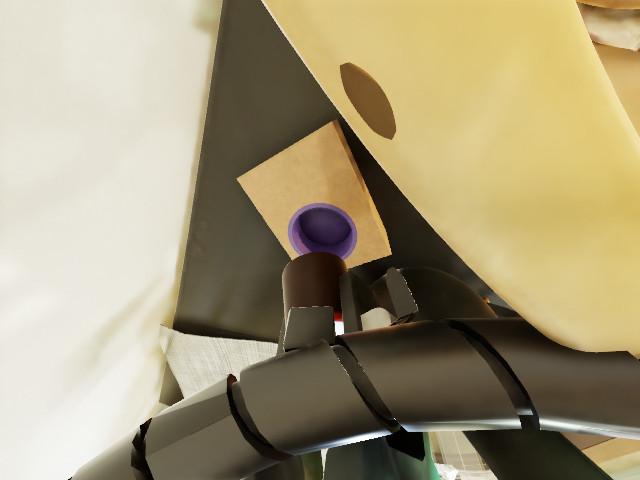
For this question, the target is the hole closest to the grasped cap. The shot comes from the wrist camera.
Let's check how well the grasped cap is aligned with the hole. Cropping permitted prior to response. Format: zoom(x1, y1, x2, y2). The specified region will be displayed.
zoom(260, 200, 400, 340)
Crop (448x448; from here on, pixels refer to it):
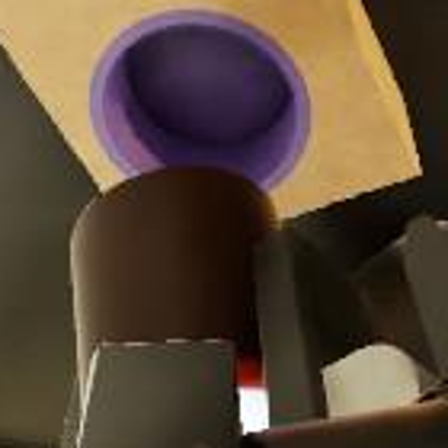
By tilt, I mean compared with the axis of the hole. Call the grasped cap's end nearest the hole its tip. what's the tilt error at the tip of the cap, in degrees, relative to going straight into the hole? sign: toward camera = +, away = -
+7°
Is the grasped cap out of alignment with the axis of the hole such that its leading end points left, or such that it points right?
left
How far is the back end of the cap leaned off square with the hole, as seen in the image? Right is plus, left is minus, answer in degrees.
19°
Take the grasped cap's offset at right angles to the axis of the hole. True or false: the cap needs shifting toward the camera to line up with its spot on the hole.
True
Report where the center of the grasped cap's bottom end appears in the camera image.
[176, 239]
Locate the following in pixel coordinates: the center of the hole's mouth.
[197, 116]
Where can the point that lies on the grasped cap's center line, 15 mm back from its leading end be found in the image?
[189, 307]
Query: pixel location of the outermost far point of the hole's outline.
[177, 194]
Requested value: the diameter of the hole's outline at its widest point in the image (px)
197
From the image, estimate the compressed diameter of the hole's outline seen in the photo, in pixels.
170
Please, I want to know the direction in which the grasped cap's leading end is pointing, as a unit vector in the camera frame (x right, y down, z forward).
[-0.16, -0.65, 0.74]
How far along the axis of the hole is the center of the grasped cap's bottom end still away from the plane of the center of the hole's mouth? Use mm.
33 mm
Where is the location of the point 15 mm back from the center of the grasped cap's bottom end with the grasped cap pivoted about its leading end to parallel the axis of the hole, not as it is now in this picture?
[162, 296]
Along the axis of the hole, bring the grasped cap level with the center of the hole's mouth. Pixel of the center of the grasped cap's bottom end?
[200, 145]
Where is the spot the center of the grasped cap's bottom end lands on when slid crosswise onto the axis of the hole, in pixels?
[172, 206]
